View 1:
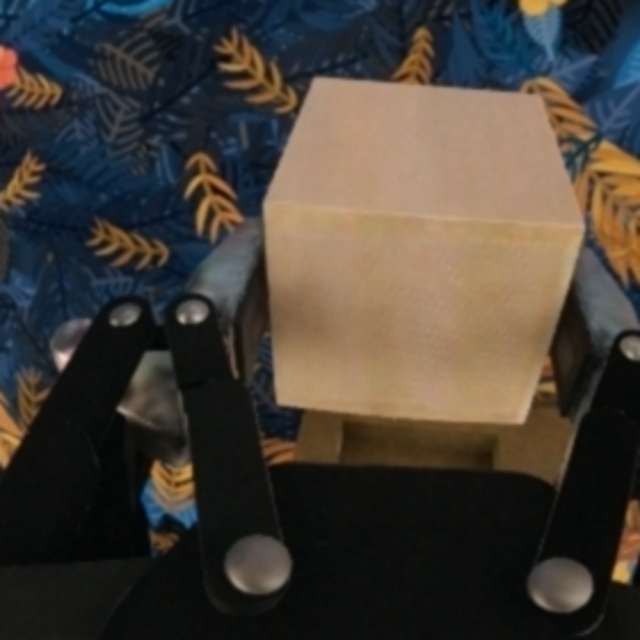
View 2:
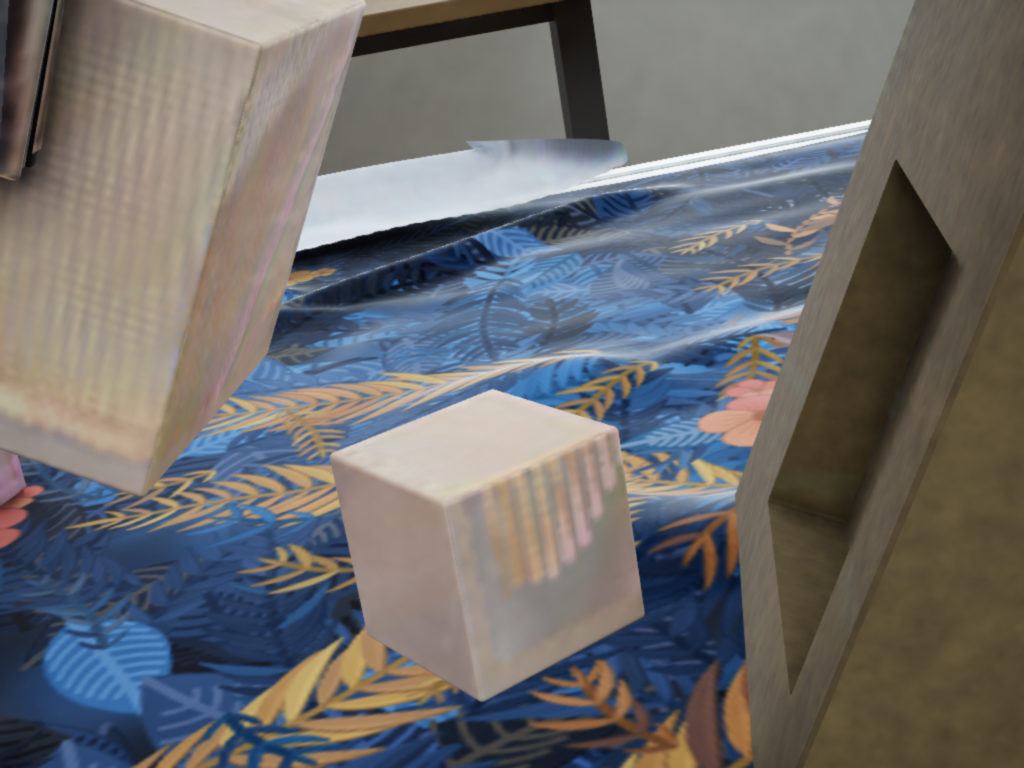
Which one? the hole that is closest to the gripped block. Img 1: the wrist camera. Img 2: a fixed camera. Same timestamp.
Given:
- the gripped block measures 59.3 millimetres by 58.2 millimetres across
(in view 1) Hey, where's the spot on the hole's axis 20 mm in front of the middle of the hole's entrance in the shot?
x=421, y=460
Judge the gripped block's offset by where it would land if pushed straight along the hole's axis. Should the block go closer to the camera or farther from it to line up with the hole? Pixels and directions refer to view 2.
Farther
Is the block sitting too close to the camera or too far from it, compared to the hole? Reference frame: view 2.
Too close
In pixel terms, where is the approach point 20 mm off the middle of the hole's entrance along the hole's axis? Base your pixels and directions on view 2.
x=711, y=365
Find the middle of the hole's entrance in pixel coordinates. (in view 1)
x=416, y=490
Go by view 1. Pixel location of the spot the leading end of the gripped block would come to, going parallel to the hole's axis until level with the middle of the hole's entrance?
x=387, y=496
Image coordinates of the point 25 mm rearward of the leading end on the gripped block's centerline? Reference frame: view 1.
x=414, y=263
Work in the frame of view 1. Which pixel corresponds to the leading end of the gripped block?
x=405, y=333
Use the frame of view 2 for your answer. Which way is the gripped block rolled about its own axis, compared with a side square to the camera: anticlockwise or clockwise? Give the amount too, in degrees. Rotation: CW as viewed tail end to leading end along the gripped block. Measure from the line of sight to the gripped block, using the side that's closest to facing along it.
17° clockwise
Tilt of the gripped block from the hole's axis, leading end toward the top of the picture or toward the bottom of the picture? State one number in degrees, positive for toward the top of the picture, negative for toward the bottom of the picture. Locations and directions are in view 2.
-2
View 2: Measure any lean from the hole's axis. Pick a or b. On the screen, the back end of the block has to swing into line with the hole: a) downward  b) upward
a
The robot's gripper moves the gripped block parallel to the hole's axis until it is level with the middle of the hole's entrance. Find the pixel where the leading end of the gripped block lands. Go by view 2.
x=864, y=407
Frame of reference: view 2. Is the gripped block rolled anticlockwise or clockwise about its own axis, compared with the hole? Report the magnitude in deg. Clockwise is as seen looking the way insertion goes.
1° anticlockwise
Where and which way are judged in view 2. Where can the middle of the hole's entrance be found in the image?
x=847, y=405
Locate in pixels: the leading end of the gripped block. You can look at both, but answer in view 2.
x=265, y=228
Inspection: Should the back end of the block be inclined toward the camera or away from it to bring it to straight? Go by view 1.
The back end should be inclined 2° away from the camera.
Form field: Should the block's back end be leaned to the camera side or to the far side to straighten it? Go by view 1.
The back end should be leaned 2° to the far side.
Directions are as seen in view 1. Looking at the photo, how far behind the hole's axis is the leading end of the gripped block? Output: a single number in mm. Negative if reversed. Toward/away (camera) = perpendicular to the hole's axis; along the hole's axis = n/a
-4.2
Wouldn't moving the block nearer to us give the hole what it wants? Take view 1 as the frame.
No
